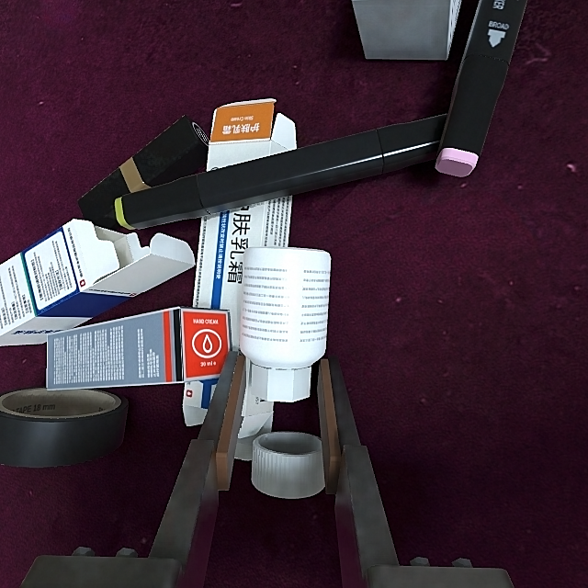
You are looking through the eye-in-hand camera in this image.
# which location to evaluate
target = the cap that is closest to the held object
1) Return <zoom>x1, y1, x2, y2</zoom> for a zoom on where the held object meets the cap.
<zoom>170, 180, 470, 480</zoom>
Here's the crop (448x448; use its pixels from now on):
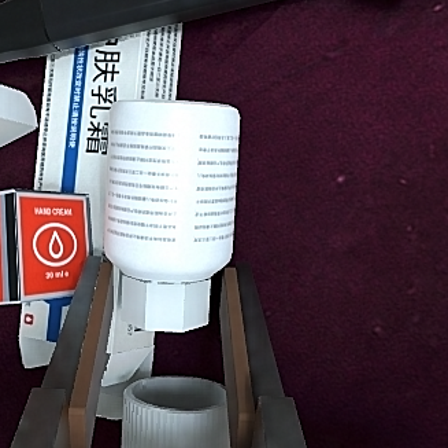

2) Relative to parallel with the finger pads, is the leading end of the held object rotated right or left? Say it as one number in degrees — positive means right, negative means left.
-0.5

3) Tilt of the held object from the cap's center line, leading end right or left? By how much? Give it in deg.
Left, 0.1°

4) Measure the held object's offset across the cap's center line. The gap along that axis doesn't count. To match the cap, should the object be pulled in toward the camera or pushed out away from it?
Pushed out

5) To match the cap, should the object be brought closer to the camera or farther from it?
Farther

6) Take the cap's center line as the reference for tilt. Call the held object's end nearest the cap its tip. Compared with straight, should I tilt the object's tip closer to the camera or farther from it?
Closer to the camera.

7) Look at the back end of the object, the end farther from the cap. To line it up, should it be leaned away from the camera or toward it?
Away

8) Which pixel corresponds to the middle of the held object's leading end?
(164, 316)

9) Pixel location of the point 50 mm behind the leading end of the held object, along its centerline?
(174, 124)

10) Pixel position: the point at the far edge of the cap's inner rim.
(179, 377)

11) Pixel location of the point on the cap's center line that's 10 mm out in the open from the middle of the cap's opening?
(181, 353)

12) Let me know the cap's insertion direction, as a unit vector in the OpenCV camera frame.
[-0.05, 1.00, -0.06]

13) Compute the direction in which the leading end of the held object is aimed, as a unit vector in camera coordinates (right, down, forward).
[-0.05, 1.00, 0.07]

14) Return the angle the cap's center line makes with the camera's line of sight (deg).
72.4°

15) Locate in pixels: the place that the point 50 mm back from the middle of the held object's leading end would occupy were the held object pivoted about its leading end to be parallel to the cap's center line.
(174, 126)

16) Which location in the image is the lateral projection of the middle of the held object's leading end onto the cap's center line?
(183, 315)

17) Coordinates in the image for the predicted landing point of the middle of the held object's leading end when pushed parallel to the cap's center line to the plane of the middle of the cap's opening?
(161, 393)
